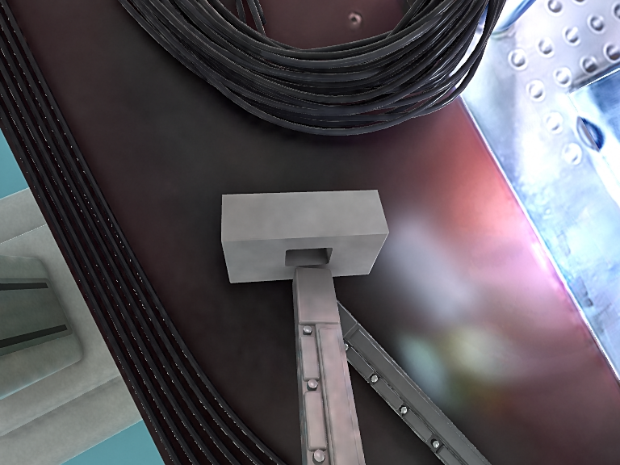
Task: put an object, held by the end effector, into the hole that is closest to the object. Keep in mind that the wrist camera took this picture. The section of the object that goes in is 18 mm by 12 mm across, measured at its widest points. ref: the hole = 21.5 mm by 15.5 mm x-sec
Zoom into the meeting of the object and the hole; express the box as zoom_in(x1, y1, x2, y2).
zoom_in(230, 170, 460, 400)
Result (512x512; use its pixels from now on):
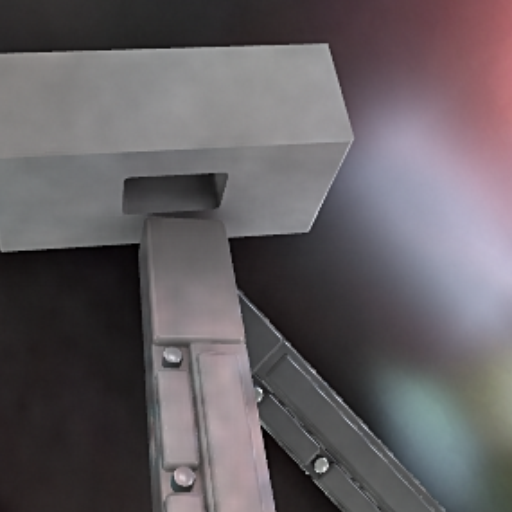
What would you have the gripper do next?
Swing the object's rear end 18.0° to the far side, pivoting on its leading end. Roll it 4.9° counterclockwise, as seen from its rear end. Shift the object 13.1 mm to the near side. Then push it straight in.
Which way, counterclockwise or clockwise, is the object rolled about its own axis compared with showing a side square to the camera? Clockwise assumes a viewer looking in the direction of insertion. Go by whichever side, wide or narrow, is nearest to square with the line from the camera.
Clockwise
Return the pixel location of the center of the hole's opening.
[173, 194]
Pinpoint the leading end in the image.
[181, 235]
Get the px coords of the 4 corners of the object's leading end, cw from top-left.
[143, 213], [225, 217], [216, 256], [137, 252]
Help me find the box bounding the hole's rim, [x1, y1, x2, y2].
[121, 172, 229, 214]
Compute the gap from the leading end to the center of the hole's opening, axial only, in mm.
3.3
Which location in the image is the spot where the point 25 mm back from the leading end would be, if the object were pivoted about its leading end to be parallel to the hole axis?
[195, 345]
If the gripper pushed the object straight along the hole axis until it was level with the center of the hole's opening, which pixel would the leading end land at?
[179, 222]
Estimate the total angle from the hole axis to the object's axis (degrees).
18.0
